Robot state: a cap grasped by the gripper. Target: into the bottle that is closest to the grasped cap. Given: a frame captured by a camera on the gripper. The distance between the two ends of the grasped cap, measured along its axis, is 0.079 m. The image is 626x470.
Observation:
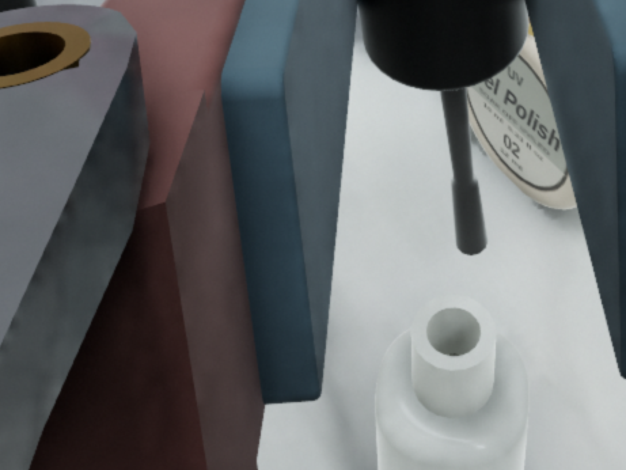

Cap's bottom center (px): [471, 241]
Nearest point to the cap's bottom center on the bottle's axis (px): [455, 243]
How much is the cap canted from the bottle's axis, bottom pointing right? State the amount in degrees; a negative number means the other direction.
+5.1
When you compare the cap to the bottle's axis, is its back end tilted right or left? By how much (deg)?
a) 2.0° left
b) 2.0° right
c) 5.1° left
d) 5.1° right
c
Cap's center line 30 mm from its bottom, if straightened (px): [477, 62]
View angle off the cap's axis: 33.5°
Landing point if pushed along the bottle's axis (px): [468, 329]
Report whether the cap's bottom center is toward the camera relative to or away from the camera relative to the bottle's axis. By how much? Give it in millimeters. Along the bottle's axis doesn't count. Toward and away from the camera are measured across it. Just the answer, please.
0 mm
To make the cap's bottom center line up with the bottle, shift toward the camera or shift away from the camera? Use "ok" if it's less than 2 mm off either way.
ok
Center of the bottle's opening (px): [453, 331]
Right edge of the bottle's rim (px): [481, 332]
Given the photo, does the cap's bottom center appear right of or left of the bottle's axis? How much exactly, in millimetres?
Right, 2 mm
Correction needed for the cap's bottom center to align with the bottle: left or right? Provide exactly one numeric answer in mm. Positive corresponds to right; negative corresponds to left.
-2
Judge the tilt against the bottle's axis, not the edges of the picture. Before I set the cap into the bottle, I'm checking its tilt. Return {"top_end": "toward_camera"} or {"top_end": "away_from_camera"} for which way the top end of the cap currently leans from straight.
{"top_end": "toward_camera"}
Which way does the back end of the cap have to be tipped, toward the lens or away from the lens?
Away from the lens
